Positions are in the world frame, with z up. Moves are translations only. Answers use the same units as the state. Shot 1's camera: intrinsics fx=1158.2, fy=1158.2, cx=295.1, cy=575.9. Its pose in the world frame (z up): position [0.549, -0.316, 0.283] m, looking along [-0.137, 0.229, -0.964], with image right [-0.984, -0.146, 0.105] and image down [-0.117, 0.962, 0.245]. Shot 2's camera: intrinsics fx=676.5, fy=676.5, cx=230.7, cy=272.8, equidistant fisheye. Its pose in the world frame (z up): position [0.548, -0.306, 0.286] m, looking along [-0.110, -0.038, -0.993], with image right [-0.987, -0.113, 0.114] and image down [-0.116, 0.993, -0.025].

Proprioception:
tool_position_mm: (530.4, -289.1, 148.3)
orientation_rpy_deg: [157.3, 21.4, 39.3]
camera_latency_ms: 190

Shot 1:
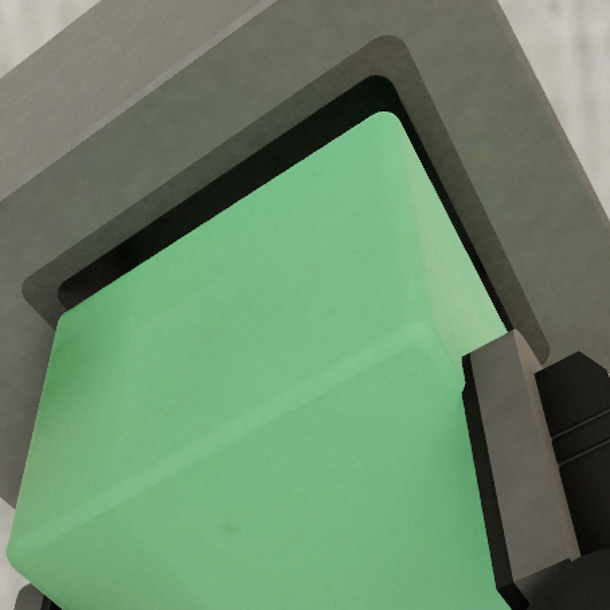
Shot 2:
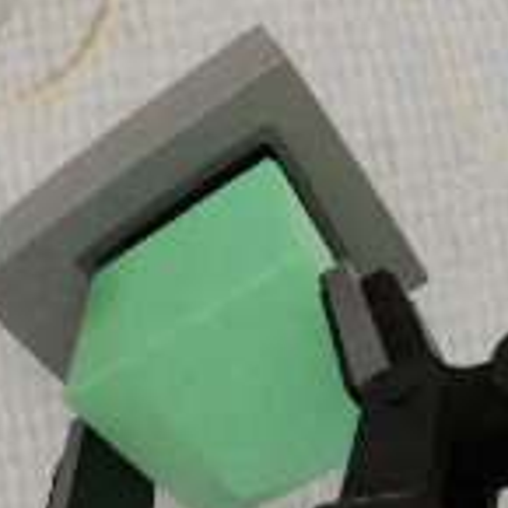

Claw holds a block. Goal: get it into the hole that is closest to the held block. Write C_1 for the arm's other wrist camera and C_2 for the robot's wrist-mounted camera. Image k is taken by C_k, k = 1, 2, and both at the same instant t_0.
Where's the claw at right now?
(530.4, -289.1, 148.3)

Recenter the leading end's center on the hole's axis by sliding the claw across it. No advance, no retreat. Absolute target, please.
(530.6, -288.9, 148.2)
